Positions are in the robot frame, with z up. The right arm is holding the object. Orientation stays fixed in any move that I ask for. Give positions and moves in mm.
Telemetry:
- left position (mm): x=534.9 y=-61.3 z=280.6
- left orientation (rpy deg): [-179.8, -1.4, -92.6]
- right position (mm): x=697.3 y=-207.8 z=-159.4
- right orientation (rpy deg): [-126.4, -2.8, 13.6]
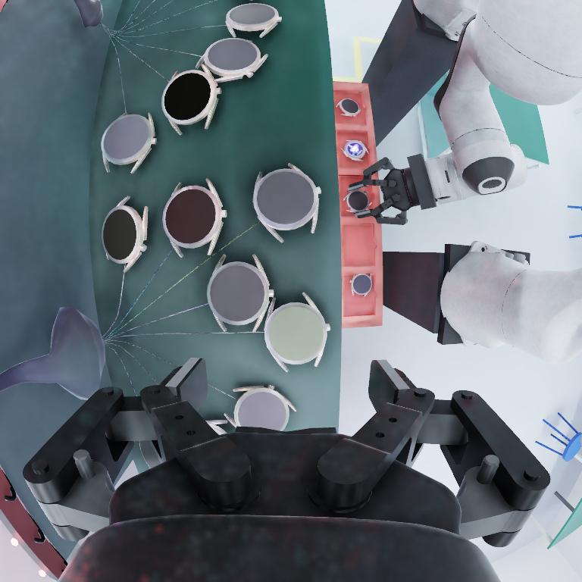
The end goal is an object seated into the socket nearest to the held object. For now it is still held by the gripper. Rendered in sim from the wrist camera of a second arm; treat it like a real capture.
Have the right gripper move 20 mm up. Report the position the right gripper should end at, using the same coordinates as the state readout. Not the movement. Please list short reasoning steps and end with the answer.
Now at x=697.3 y=-207.8 z=-159.4
Move by x=0.0 y=0.0 z=20.0
x: 697.3 + 0.0 = 697.3
y: -207.8 + 0.0 = -207.8
z: -159.4 + 20.0 = -139.4
Final answer: x=697.3 y=-207.8 z=-139.4
